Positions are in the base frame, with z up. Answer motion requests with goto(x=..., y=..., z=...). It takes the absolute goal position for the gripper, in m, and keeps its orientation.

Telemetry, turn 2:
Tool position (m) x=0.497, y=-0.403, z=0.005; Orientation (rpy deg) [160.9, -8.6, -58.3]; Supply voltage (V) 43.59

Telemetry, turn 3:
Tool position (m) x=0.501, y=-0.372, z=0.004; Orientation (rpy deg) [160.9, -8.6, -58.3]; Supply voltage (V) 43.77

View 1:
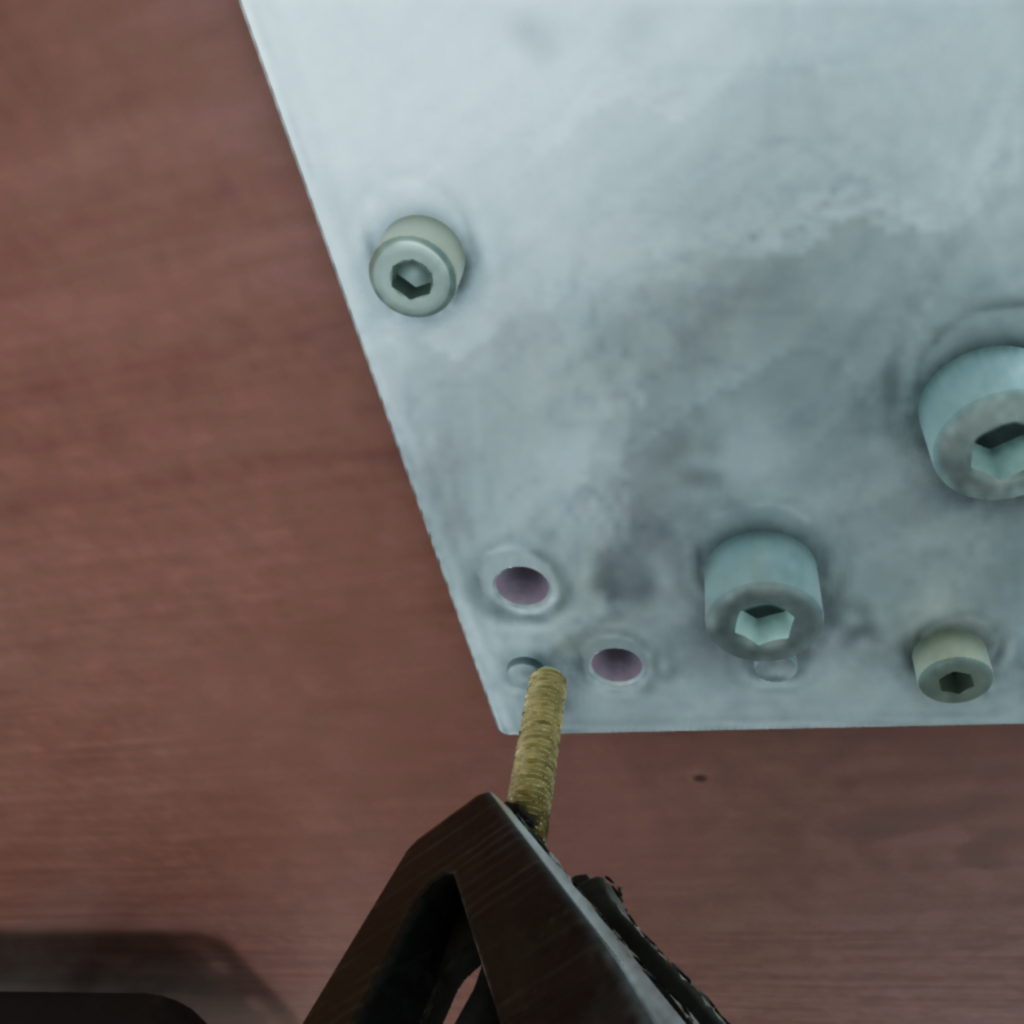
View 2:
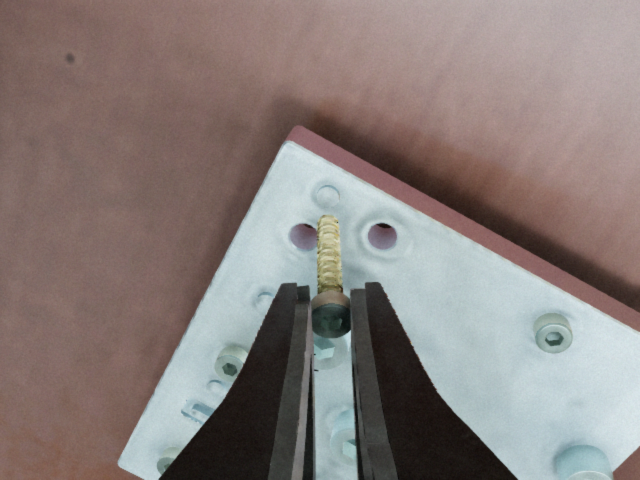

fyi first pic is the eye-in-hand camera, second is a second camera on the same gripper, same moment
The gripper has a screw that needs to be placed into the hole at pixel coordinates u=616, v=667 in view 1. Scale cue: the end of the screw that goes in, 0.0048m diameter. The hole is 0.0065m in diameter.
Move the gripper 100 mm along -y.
goto(x=0.501, y=-0.472, z=0.004)

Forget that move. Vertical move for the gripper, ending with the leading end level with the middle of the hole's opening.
goto(x=0.501, y=-0.372, z=0.000)
